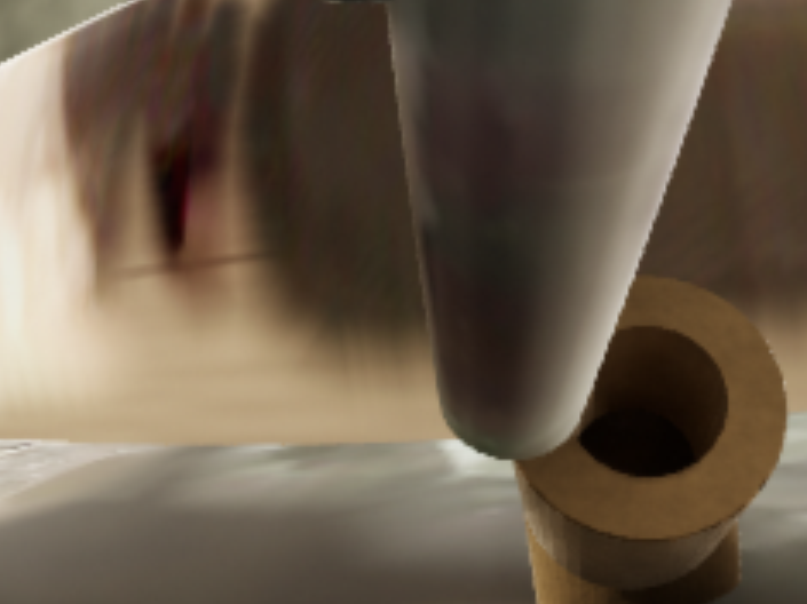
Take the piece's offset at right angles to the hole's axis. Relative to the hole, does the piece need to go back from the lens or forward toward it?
Back from the lens, 4 mm.
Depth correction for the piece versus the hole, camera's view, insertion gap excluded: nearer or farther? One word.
farther
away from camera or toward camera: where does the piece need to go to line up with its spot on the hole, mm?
away from camera, 4 mm
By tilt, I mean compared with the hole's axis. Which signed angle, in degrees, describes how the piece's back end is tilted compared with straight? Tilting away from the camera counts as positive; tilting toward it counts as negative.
+4°
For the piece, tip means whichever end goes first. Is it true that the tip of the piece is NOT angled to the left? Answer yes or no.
no
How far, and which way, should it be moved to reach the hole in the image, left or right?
13 mm right
